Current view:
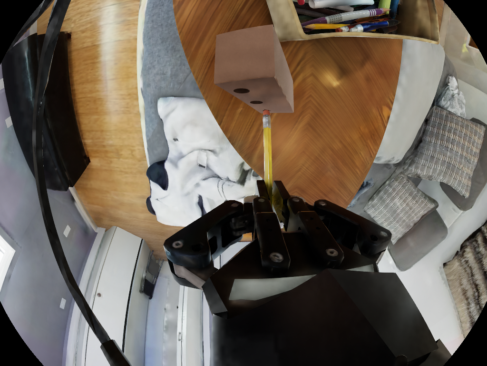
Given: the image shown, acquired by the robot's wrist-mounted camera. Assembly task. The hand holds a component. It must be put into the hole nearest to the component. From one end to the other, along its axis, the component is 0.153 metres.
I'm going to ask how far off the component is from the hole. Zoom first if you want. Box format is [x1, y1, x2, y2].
[210, 60, 310, 160]
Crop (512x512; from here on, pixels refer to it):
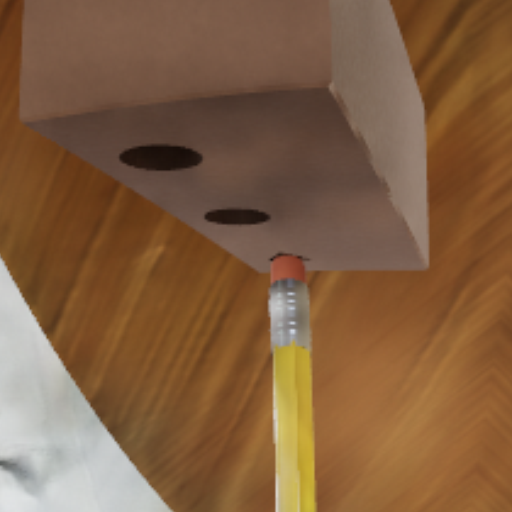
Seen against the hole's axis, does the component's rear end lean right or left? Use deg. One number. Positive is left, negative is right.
-2
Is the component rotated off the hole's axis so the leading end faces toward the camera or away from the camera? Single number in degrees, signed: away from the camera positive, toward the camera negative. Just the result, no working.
16
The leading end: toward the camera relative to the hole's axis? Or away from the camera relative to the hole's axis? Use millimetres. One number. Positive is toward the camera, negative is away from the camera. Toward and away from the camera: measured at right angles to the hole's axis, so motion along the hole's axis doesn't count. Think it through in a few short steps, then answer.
Leading end at (287, 261), hole at (237, 217)
Gap along the axis ≈ 8.9 mm
Pushed straight in, it lands at (287, 217)
Its miss has a component of 0.7 px toward the camera
Scale that way ≈ 1.24 px/mm
Offset = 0.7 / 1.24 = 0.6 mm
Answer: 0.6
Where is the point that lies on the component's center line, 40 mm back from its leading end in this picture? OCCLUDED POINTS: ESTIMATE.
(294, 463)
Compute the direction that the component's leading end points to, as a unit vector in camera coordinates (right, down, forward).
[0.01, -1.00, 0.09]
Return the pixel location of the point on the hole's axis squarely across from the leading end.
(237, 261)
